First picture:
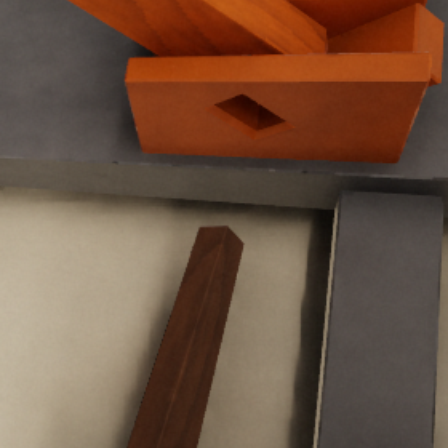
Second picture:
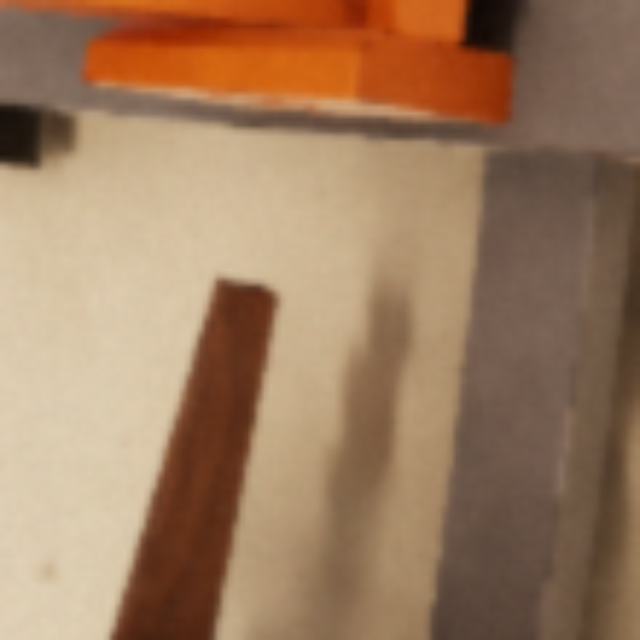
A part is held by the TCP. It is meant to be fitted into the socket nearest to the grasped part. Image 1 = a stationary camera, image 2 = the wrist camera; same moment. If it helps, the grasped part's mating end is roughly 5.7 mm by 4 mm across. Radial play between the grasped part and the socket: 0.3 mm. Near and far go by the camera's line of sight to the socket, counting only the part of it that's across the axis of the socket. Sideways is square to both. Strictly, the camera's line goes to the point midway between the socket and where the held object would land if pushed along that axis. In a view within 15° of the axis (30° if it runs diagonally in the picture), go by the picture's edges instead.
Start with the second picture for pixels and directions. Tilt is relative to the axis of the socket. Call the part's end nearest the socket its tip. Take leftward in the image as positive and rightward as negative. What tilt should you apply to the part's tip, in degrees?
8°

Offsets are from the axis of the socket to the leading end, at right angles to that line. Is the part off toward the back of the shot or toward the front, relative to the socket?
Toward the back

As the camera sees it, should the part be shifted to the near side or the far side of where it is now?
the near side

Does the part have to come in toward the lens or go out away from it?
in
